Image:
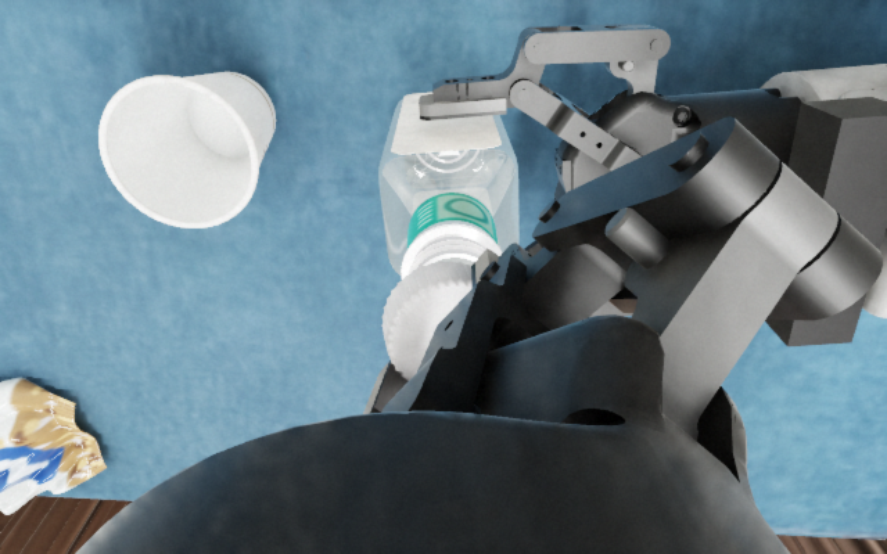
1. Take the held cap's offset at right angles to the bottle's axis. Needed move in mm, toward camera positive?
-4.9 mm
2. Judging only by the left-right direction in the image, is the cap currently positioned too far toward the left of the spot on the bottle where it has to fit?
Yes
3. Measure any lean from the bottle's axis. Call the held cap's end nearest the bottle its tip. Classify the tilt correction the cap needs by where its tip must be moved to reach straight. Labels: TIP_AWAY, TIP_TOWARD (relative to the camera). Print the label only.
TIP_TOWARD
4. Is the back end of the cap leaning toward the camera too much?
Yes
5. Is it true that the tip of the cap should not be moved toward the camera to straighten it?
No
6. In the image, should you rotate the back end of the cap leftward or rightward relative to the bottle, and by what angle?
Leftward, 10.7°
